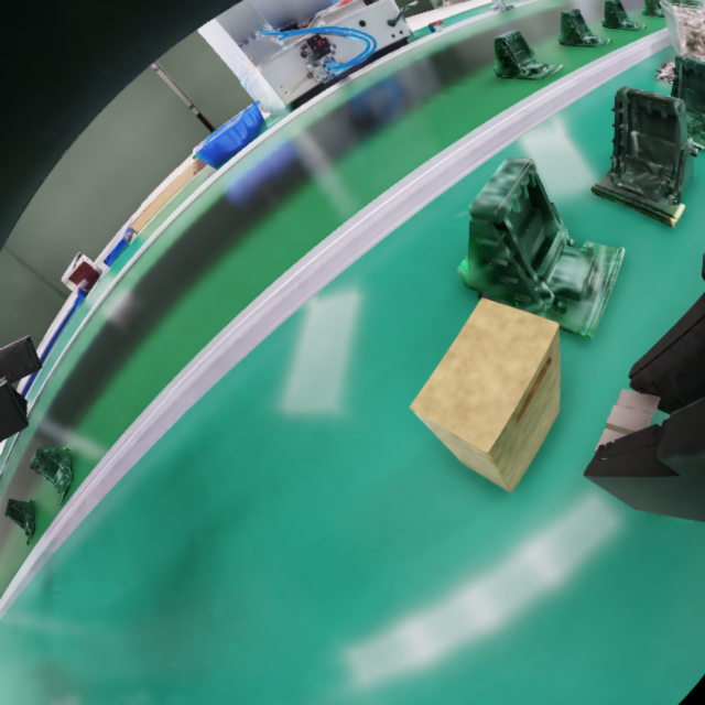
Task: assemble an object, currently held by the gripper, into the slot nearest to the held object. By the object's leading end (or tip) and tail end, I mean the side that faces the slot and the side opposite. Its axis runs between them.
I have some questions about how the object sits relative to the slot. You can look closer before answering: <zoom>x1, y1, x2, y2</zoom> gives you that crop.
<zoom>460, 310, 660, 510</zoom>
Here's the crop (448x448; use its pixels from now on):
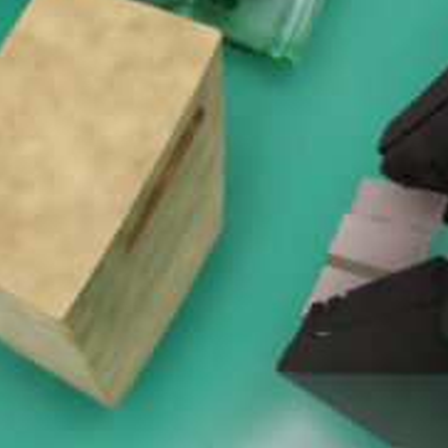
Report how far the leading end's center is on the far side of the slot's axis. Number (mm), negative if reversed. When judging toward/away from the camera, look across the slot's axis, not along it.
-1.6
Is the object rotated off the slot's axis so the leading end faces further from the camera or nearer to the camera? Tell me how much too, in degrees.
22° further
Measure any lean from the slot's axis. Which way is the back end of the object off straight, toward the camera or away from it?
Toward the camera, by 22°.
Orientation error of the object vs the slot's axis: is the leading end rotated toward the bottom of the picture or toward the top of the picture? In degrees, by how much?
8° down
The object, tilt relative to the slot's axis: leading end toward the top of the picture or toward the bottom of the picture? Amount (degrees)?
8° down
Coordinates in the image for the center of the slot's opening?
[167, 174]
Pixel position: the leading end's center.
[335, 246]
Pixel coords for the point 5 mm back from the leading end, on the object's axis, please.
[377, 258]
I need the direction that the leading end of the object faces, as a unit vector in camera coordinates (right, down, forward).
[-0.39, -0.12, 0.91]
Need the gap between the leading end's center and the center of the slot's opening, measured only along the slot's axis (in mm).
20.9
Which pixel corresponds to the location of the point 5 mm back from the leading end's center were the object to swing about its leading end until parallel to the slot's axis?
[377, 266]
